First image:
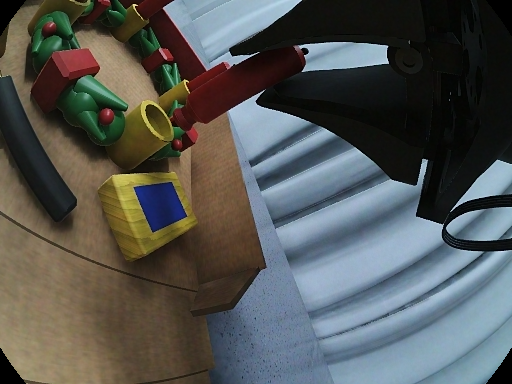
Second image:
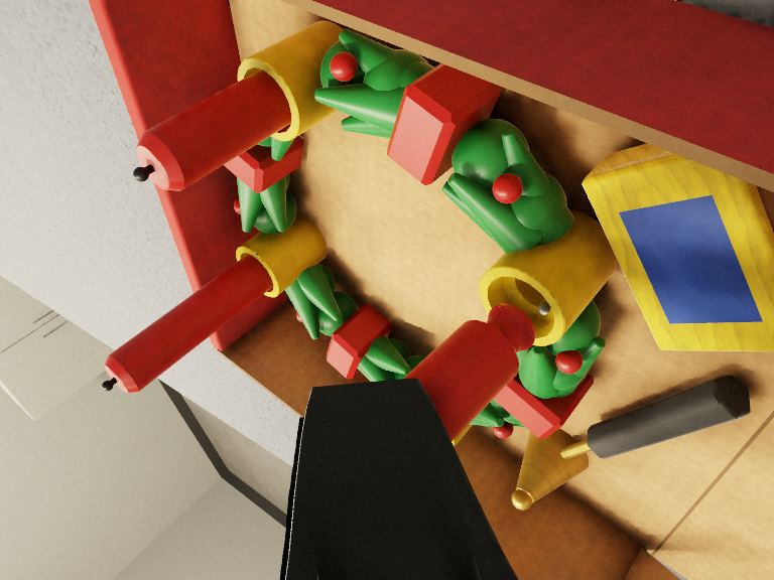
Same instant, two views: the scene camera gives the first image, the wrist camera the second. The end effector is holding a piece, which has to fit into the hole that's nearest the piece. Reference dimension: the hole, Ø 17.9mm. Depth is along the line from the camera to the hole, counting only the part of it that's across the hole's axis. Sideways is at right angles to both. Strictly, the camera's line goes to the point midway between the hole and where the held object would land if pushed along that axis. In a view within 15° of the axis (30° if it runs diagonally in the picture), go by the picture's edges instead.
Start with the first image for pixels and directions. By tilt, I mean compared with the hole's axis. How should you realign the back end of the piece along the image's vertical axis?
Tilt it down
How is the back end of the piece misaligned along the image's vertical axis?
Tilted up
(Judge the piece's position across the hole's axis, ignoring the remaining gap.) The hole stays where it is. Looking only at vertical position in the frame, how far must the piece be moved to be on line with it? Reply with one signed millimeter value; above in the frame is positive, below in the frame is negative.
+6.3 mm
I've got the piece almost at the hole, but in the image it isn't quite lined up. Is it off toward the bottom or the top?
bottom
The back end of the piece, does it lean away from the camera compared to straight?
Yes
